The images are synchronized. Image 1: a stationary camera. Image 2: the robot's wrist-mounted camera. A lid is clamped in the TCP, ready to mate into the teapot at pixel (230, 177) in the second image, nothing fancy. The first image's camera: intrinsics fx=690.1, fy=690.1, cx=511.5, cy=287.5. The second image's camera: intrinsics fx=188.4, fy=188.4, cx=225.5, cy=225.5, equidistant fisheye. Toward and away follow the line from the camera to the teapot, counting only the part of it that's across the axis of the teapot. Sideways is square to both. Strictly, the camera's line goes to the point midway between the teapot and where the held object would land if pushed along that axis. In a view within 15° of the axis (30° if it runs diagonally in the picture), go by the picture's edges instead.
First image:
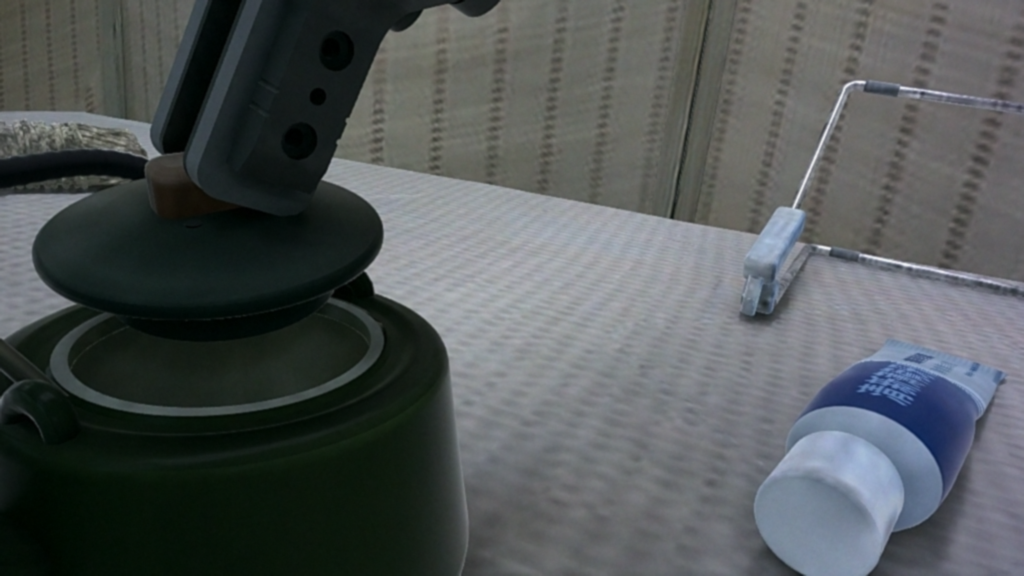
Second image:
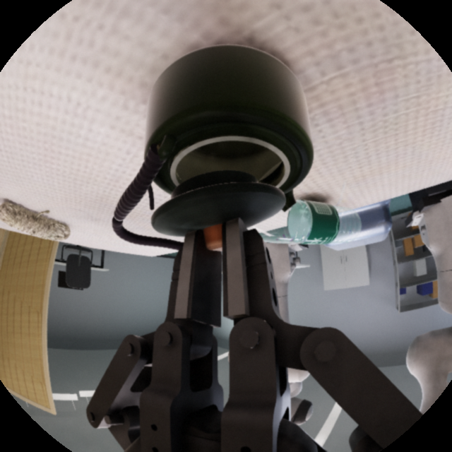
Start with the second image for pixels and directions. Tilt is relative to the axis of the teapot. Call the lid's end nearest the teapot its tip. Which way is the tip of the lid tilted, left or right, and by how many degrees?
Left, 9 degrees
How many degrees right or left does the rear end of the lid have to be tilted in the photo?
9° left.
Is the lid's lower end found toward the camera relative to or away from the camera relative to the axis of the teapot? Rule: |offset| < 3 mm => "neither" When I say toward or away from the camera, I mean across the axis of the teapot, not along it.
neither
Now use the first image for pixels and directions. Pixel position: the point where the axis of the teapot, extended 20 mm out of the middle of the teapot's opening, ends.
(225, 239)
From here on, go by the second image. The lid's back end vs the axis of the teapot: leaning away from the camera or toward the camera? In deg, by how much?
away, 3°
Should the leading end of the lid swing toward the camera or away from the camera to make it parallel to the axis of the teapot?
away
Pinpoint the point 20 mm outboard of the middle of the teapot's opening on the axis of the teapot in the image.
(232, 215)
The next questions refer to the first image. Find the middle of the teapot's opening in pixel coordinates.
(230, 338)
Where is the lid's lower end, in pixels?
(228, 284)
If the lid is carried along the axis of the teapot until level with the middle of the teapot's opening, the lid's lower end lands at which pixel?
(230, 323)
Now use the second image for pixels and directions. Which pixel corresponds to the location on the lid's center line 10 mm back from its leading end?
(218, 212)
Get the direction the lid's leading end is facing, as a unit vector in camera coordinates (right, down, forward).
[-0.19, -0.95, 0.23]
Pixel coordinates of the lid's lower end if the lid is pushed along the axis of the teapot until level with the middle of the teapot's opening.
(215, 178)
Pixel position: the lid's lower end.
(215, 193)
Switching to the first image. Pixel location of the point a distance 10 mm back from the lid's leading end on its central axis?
(223, 239)
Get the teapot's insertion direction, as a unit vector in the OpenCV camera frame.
[-0.09, 0.94, 0.33]
